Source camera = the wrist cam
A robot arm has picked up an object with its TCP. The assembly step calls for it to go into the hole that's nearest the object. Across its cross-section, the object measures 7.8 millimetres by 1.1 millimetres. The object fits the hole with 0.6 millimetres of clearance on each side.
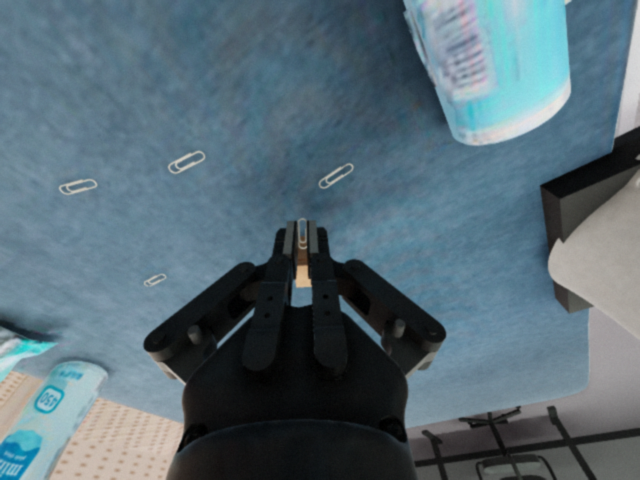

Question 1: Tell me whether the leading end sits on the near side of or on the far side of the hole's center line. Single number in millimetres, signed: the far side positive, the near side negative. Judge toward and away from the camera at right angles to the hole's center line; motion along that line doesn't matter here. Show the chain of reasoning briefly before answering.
Leading end at (303, 248), hole at (304, 259)
Gap along the axis ≈ 9.6 mm
Pushed straight in, it lands at (304, 257)
Its miss has a component of 2.1 px to the far side
Scale that way ≈ 0.88 px/mm
Offset = 2.1 / 0.88 = 2.4 mm
So: 2.4

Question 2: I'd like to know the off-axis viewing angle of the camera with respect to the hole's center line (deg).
46°

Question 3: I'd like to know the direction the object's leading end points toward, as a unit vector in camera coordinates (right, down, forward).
[0.00, 0.75, 0.66]

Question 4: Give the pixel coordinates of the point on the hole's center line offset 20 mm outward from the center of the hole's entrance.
(302, 240)

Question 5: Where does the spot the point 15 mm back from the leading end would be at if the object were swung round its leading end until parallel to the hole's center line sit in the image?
(302, 233)
